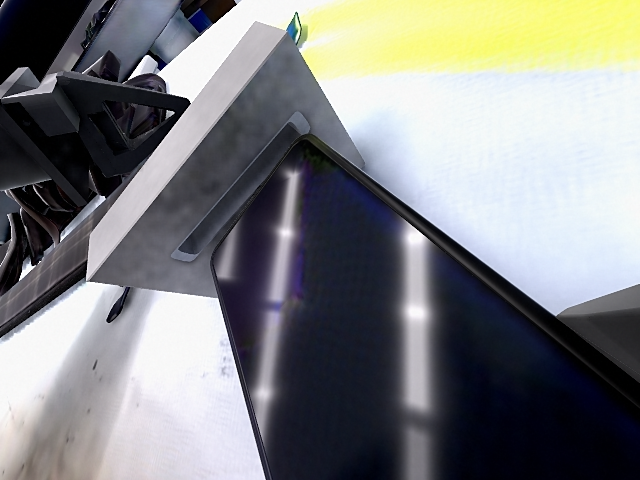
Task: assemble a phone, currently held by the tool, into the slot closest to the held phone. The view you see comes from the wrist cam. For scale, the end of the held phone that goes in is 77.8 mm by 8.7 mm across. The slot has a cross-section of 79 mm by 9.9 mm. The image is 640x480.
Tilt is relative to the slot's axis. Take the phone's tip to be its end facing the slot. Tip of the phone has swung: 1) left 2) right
2
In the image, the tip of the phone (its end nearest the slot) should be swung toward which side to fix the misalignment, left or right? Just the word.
left
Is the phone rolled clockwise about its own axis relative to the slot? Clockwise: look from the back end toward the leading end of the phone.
No
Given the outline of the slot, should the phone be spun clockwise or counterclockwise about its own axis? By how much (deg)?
Clockwise, 6°
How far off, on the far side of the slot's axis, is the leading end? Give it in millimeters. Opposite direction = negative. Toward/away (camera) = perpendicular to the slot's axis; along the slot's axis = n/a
5.0
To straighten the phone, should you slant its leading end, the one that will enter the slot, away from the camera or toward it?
toward
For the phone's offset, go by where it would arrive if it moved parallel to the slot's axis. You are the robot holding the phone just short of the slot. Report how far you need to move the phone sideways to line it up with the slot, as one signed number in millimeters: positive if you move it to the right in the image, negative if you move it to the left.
-5.9 mm
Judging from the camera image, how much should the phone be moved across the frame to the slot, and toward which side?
5.9 mm toward the left
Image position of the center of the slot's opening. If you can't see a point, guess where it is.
(238, 194)
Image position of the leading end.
(257, 200)
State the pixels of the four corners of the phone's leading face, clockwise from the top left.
(297, 133), (309, 145), (225, 255), (210, 251)
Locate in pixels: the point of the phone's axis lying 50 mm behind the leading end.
(303, 277)
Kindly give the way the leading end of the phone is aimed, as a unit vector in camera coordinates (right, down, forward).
[-0.47, -0.63, 0.62]
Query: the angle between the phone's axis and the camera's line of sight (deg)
36°
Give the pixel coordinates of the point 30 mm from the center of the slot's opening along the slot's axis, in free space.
(262, 235)
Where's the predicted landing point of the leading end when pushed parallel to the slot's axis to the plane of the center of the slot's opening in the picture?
(254, 196)
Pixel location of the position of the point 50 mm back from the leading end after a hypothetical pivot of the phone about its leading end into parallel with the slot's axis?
(308, 279)
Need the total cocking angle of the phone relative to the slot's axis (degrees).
4°
